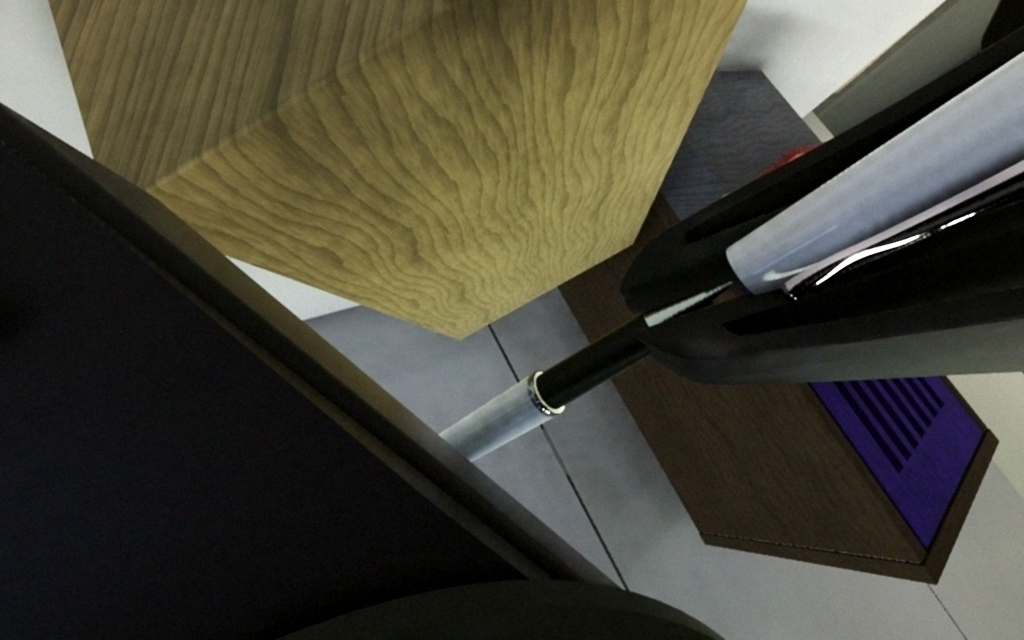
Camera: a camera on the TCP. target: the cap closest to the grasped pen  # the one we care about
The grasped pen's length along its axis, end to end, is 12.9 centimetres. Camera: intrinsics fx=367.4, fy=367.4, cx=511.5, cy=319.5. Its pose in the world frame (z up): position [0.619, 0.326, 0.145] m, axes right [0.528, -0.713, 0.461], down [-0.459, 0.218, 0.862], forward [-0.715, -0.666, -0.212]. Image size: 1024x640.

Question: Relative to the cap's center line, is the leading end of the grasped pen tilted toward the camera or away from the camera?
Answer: Away
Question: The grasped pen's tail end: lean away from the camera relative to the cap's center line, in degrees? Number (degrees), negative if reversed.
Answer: -16
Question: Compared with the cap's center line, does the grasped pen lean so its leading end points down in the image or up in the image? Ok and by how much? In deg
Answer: 0°
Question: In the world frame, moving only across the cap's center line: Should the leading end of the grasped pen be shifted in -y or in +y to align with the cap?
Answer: -y
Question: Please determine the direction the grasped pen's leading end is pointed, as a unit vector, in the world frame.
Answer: [0.96, -0.28, -0.04]
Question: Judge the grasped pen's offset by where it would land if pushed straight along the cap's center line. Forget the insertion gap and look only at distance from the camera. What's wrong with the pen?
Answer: Too close to the camera.
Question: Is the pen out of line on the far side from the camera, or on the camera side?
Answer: On the camera side, 0.7 mm.
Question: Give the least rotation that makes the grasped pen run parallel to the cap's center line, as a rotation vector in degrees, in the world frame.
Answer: [0, -1, 16]
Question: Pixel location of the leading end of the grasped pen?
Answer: (733, 282)
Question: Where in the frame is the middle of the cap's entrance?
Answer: (748, 273)
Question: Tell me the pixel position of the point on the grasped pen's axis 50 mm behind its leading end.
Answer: (499, 420)
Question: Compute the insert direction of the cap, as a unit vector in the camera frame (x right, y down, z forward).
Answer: [0.52, -0.48, -0.71]
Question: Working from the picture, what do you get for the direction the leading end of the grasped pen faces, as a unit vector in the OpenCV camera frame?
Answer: [0.69, -0.53, -0.49]
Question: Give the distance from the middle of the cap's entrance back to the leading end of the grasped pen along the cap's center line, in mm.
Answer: 2.1 mm
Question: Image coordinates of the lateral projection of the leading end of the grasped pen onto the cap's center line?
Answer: (734, 281)
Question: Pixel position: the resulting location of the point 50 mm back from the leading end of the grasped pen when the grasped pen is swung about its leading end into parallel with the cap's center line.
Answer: (537, 397)
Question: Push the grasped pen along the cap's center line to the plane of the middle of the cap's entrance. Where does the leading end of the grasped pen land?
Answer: (747, 274)
